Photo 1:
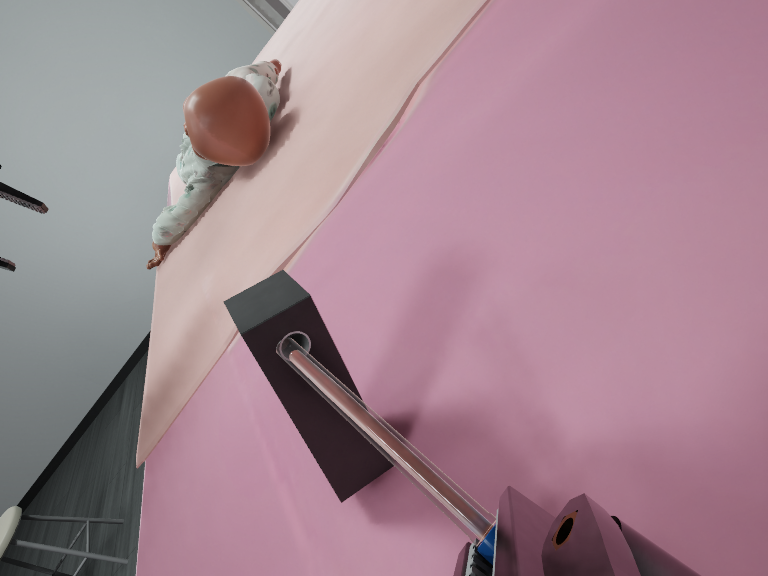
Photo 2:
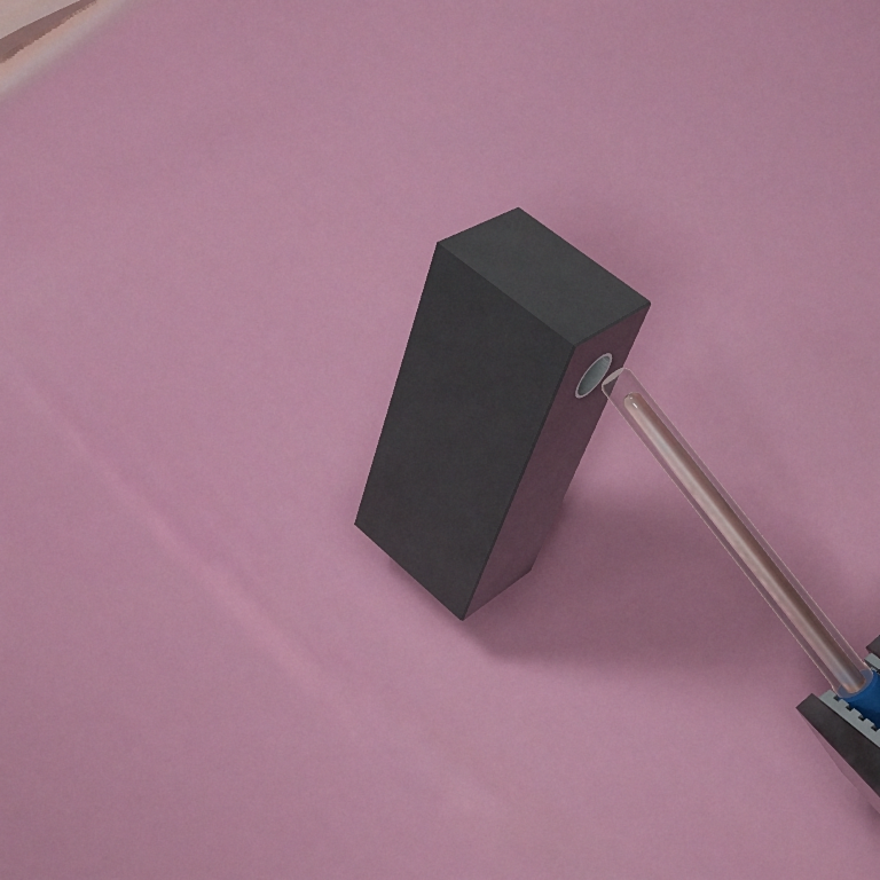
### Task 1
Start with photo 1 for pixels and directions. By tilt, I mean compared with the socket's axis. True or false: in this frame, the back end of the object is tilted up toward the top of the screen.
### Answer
False

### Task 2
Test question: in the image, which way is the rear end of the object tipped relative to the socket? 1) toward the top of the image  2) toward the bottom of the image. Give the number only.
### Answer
2

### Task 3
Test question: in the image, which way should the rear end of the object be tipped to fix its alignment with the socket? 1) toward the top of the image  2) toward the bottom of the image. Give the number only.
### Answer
1

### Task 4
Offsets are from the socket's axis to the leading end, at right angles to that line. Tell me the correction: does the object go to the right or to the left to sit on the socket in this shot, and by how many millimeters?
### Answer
To the right, 5.6 millimeters

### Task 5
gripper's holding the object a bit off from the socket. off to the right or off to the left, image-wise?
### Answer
to the left

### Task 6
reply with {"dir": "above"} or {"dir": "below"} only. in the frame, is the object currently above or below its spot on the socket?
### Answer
{"dir": "above"}

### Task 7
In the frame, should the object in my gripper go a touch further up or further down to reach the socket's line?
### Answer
down

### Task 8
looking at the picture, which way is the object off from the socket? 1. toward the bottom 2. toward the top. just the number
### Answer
2

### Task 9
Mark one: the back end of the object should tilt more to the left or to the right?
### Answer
left

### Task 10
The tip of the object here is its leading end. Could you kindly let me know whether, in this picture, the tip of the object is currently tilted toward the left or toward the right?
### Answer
The tip is tilted toward the left.
